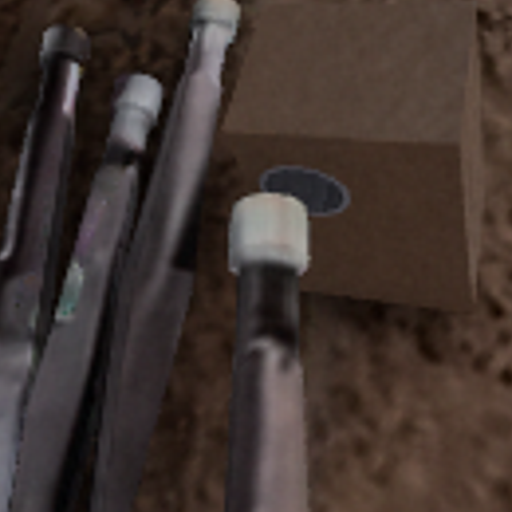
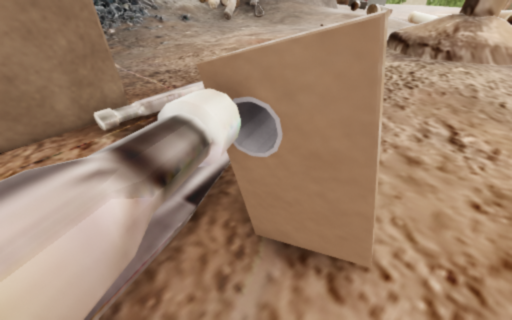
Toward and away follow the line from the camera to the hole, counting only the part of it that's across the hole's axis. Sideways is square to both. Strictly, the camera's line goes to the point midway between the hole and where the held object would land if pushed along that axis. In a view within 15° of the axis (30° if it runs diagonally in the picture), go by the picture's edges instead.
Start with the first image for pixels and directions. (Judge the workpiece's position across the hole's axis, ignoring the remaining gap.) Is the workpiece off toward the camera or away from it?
toward
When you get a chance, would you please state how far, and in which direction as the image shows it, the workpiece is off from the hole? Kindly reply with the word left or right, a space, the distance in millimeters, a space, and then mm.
left 8 mm
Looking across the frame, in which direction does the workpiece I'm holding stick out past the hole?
To the left.
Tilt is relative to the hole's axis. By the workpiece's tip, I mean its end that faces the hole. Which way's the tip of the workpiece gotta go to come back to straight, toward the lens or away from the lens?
Toward
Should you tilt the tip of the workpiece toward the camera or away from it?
toward
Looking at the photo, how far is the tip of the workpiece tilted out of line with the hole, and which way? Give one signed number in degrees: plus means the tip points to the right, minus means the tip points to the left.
-12°
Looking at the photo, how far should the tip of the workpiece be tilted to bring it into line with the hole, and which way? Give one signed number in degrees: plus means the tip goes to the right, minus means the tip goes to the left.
12°
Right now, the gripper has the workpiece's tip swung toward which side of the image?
Left
